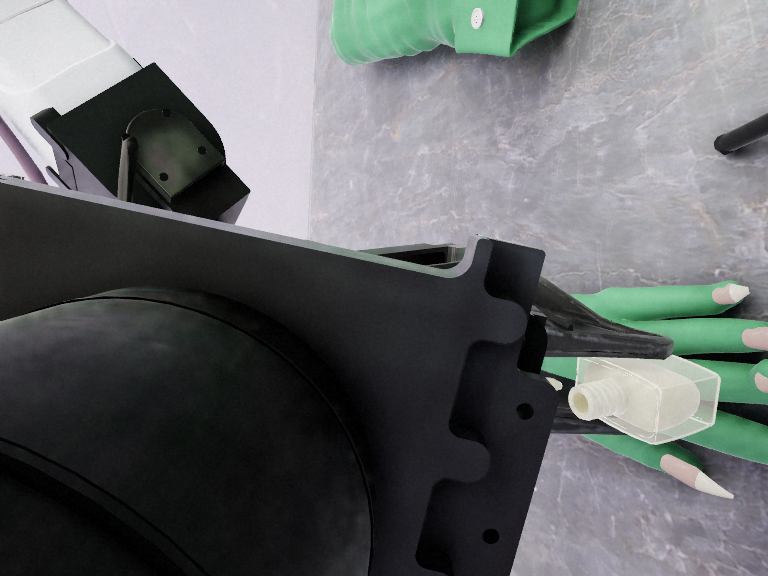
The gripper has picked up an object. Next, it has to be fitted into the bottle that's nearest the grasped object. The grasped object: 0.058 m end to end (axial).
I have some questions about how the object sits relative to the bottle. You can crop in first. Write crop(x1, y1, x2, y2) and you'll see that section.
crop(510, 330, 610, 430)
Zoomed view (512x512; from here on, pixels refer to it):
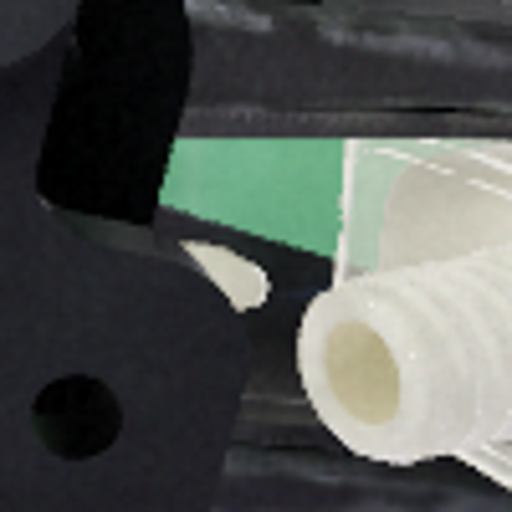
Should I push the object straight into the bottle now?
No. Swing the object's rear end 13° toward the bottom of the picture and 2° toward the viewer, pivoting on its leading end. Shift the object 6.3 mm toward the bottom of the picture and 3.3 mm toward the viewer. Then push it straight in.
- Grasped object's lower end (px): (257, 284)
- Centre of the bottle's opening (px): (357, 373)
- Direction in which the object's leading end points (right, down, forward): [0.93, 0.17, 0.32]
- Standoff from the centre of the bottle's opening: 3.4 mm
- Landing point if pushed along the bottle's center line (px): (299, 278)
